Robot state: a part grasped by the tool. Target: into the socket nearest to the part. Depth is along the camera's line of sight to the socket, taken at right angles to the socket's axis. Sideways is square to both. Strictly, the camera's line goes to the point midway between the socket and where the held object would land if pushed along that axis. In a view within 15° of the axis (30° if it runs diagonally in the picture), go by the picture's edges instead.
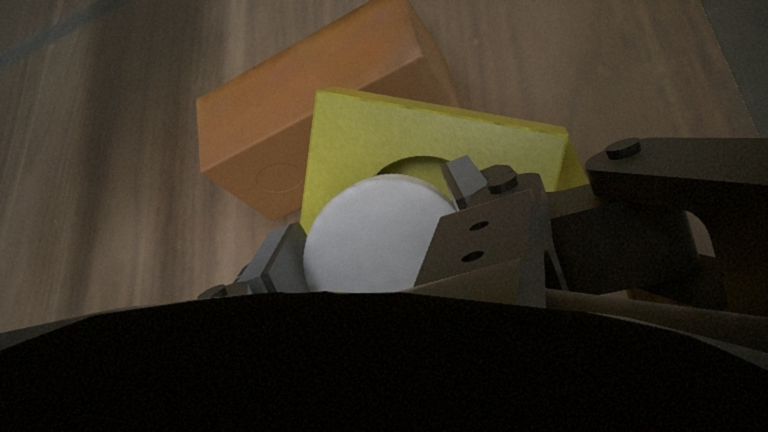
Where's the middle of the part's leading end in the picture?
(392, 250)
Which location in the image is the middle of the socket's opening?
(424, 228)
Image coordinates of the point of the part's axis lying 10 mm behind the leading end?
(390, 257)
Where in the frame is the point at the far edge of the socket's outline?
(389, 285)
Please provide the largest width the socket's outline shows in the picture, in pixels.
146
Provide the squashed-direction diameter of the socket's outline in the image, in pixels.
138
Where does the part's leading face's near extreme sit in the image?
(431, 184)
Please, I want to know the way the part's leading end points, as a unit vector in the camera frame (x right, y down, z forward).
[0.07, -0.11, 0.99]
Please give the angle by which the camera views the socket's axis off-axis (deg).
17
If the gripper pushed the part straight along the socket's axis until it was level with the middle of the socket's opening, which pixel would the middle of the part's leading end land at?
(416, 214)
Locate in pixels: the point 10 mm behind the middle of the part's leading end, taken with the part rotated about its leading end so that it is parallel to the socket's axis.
(383, 263)
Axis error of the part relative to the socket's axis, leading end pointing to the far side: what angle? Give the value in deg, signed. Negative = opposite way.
11
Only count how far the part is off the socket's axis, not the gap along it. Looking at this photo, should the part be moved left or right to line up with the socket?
It should be moved right.
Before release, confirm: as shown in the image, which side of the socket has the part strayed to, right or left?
Left
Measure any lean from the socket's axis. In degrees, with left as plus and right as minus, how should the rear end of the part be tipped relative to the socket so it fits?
+3°
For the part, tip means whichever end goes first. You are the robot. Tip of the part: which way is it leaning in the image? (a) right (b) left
b
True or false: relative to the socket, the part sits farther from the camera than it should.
False
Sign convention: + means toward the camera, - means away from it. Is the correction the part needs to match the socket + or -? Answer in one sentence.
The correction is -.
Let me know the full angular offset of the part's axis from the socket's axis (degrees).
11
